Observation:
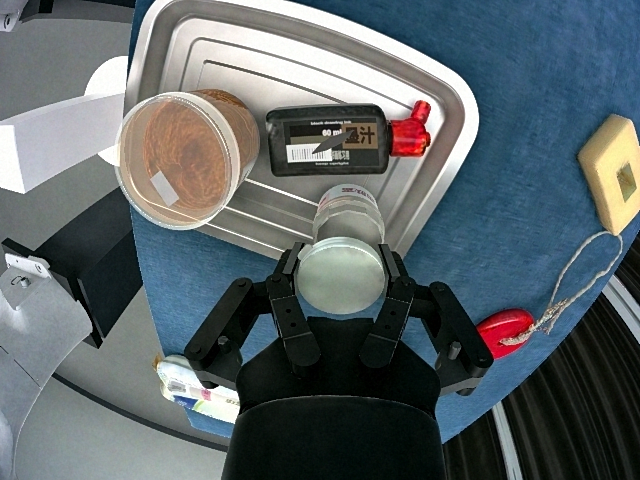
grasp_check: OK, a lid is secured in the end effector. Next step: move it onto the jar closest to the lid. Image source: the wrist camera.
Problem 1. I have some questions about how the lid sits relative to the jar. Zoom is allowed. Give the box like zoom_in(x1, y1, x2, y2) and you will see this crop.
zoom_in(260, 180, 420, 340)
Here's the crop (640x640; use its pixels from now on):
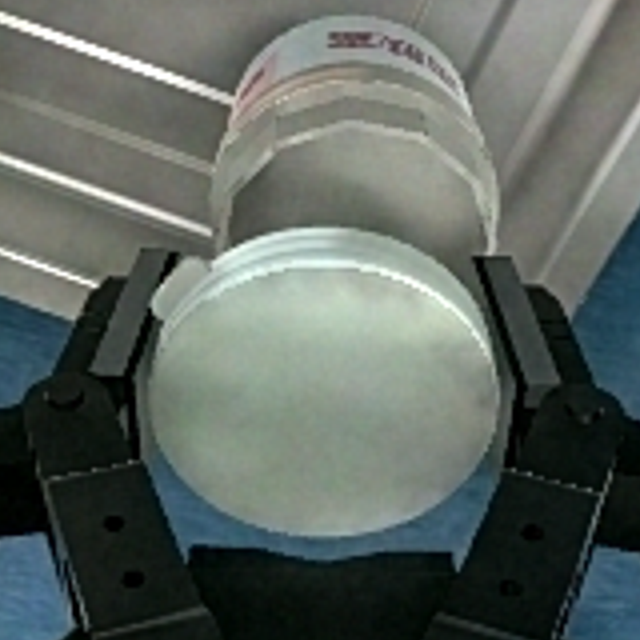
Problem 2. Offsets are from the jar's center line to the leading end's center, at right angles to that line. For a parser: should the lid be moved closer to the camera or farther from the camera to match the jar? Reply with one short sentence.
It should be moved closer to the camera.
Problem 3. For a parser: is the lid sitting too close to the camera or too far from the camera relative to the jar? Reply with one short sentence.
It is too far from the camera.
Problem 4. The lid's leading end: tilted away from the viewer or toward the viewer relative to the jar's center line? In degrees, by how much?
Away, 1°
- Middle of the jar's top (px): (355, 248)
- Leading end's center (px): (324, 371)
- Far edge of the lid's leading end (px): (326, 495)
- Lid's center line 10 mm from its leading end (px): (323, 412)
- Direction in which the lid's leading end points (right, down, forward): [0.07, -0.50, 0.86]
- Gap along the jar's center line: 18 mm
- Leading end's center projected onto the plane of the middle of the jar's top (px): (324, 306)
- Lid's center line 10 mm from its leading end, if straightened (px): (323, 413)
